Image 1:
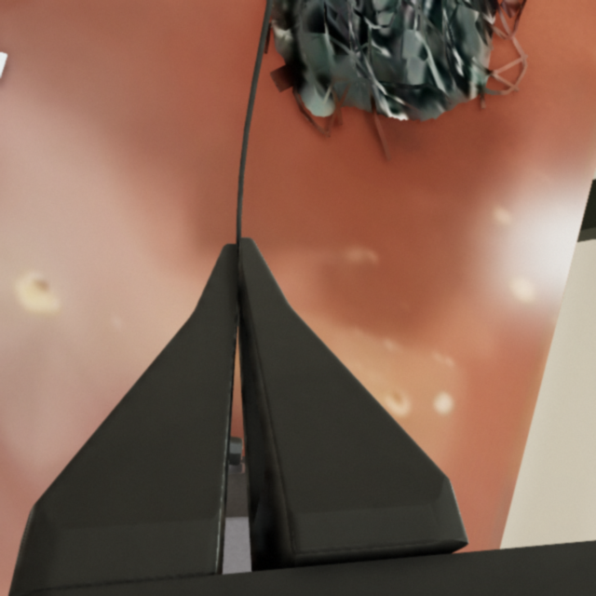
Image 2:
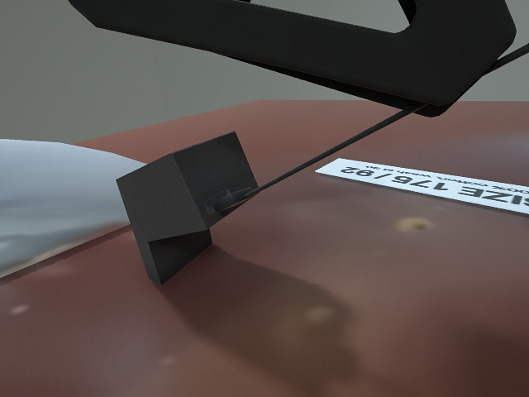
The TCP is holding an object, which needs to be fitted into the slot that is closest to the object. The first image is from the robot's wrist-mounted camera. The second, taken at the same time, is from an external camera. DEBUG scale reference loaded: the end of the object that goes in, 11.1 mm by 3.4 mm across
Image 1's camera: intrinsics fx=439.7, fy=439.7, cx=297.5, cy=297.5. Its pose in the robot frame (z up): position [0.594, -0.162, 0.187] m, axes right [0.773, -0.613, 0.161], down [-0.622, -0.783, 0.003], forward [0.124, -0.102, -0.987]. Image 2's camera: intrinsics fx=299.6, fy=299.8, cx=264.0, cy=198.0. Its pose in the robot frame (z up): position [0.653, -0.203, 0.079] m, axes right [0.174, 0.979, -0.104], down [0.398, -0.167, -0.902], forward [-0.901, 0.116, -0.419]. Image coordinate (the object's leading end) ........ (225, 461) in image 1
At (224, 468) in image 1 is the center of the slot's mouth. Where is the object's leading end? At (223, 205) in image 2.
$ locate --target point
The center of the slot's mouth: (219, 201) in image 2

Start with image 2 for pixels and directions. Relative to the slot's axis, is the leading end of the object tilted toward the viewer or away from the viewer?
away
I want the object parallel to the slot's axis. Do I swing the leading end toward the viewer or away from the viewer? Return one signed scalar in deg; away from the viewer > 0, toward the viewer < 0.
-5.0
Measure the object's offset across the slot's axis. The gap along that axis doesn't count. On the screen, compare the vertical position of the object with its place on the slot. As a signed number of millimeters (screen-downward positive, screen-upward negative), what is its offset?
+2 mm
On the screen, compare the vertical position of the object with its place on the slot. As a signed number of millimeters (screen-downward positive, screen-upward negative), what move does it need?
-2 mm
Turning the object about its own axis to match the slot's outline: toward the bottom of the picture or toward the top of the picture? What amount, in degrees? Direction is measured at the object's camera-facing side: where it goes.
8.9 degrees down
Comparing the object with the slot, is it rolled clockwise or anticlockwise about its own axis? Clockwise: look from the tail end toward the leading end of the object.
clockwise
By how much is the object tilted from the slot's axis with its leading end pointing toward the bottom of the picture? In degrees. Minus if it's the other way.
9.1
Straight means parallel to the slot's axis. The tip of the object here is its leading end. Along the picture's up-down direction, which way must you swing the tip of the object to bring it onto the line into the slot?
Upward
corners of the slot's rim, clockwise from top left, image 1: (206, 463), (242, 463), (242, 472), (204, 473)
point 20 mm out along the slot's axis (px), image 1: (224, 418)
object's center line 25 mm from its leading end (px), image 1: (229, 406)
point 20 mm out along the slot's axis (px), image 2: (263, 189)
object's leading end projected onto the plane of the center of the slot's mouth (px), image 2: (220, 205)
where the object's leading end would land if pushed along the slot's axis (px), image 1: (225, 464)
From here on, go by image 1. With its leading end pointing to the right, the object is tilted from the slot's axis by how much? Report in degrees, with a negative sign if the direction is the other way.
-2.5
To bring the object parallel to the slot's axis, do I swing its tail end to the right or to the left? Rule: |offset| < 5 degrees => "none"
none
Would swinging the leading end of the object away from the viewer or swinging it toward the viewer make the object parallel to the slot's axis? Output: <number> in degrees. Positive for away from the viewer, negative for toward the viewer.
-10.1
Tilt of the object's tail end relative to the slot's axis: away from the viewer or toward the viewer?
toward
